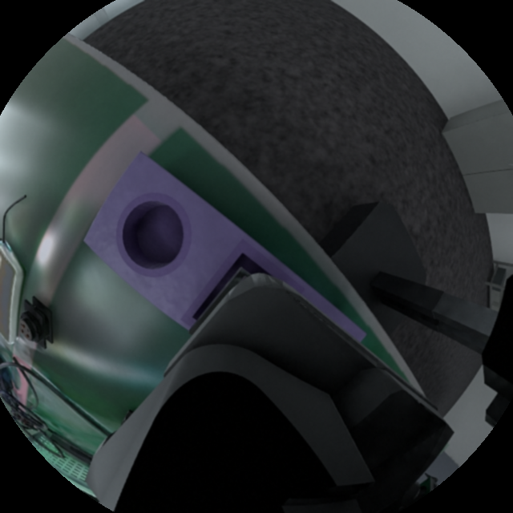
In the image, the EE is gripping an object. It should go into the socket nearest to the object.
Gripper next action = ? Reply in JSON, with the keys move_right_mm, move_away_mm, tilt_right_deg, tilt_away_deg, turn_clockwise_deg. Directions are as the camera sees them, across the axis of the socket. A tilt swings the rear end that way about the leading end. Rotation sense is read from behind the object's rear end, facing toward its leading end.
{"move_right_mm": 3.0, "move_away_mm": -4.6, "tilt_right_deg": -3, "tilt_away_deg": -7, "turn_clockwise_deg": -1}
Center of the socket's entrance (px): (242, 305)
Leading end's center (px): (239, 318)
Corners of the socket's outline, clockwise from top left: (242, 252), (293, 292), (243, 350), (191, 317)
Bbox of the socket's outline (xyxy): [191, 252, 293, 350]
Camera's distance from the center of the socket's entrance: 13.1 cm
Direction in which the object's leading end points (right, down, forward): [-0.21, -0.24, 0.95]
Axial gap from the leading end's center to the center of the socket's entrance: 8.0 mm
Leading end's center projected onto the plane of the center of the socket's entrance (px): (239, 312)
